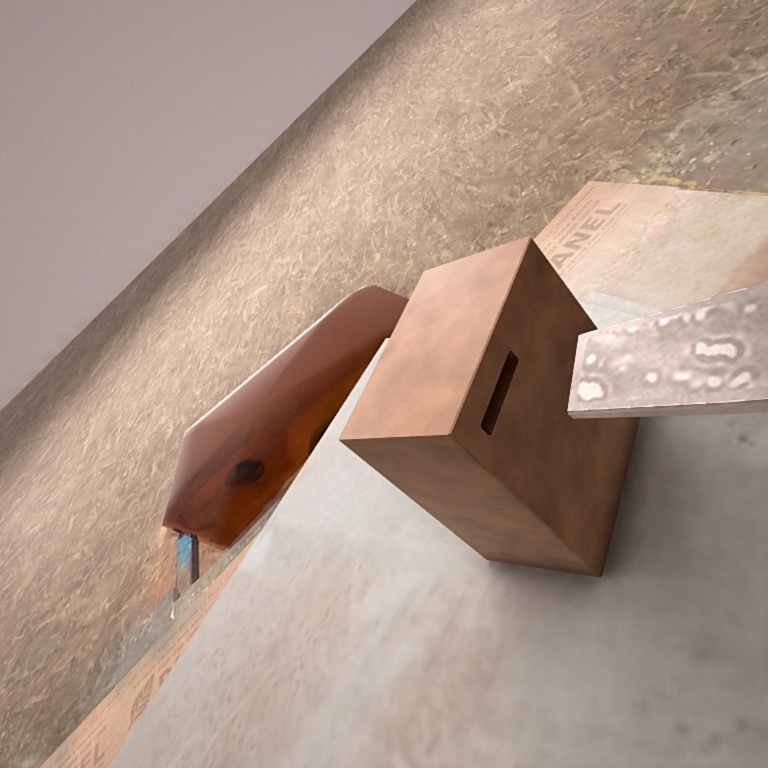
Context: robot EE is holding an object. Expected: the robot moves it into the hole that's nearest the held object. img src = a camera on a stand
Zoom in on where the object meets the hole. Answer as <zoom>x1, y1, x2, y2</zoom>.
<zoom>390, 170, 740, 520</zoom>
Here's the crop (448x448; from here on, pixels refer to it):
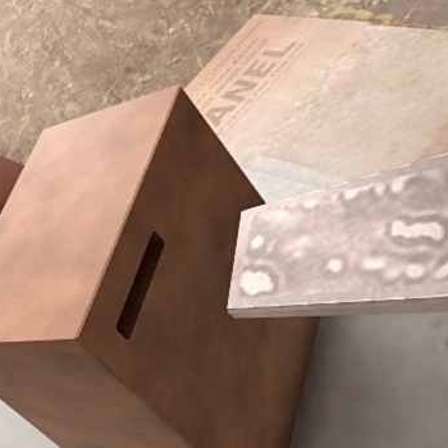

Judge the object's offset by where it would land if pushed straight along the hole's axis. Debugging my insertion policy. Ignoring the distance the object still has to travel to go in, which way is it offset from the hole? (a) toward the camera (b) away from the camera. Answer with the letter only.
b

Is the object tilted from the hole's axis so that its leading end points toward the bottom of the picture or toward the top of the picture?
Down

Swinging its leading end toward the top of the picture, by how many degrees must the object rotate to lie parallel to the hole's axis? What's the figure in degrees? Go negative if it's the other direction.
2

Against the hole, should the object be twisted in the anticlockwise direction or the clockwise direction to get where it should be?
clockwise

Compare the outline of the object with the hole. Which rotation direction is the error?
Counterclockwise
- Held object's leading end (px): (238, 262)
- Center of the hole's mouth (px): (141, 283)
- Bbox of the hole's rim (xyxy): [115, 229, 165, 342]
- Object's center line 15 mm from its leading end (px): (327, 248)
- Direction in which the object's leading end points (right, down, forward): [-0.67, 0.14, 0.73]
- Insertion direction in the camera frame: [-0.66, 0.10, 0.74]
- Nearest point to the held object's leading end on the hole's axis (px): (234, 273)
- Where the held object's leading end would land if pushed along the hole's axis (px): (146, 274)
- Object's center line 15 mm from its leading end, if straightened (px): (327, 252)
